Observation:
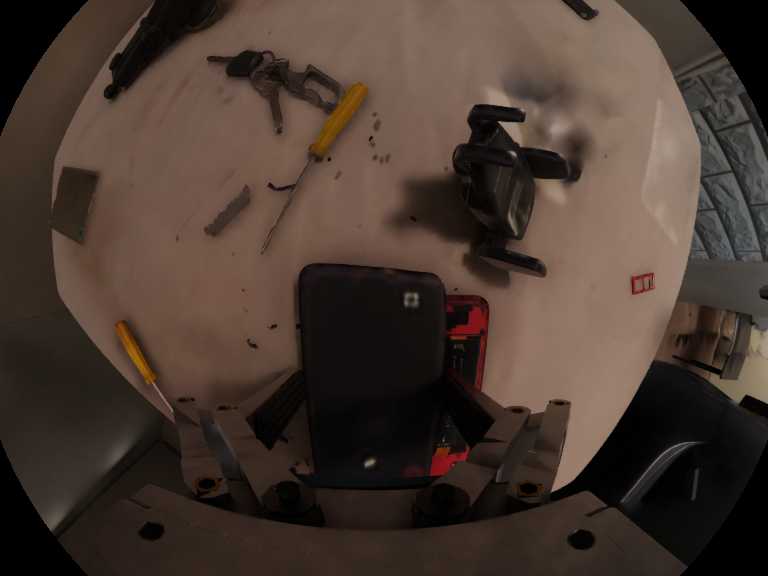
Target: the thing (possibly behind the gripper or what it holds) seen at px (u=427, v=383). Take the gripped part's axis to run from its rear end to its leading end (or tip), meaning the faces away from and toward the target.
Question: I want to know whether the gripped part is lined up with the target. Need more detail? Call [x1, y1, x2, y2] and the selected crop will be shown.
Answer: [190, 150, 580, 540]
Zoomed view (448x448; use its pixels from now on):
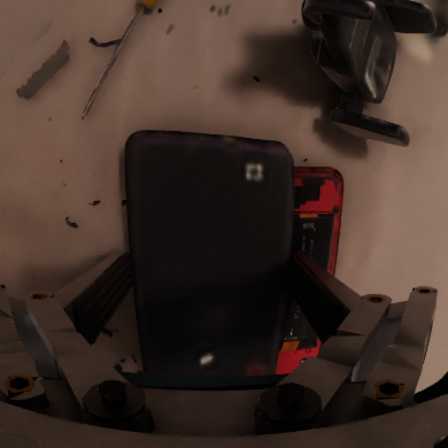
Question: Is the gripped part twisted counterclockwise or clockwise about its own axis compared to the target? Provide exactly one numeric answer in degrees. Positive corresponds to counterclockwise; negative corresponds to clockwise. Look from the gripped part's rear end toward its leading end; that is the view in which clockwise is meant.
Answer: -1
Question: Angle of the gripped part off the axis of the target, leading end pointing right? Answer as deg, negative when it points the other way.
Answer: 1
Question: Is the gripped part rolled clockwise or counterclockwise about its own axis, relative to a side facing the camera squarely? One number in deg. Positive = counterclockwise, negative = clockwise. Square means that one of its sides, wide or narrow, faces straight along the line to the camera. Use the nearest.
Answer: 1
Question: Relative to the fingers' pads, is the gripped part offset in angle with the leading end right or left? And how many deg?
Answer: Can't tell exactly from this view: somewhere between 42° left and 25° right. A closer look or another angle would help.
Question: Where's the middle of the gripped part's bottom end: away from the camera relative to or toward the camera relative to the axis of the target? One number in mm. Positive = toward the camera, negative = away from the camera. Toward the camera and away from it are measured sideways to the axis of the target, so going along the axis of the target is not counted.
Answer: -2
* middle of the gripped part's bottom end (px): x=208, y=293
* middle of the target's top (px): x=272, y=268
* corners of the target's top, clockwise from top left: x=205, y=171, x=342, y=171, x=322, y=338, x=206, y=345
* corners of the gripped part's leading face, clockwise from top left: x=124, y=130, x=297, y=133, x=272, y=397, x=144, y=395
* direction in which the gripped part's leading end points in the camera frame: [-0.02, -0.10, 0.99]
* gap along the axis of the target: 10 mm
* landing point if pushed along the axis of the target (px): x=208, y=284
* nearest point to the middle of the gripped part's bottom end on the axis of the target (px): x=275, y=276
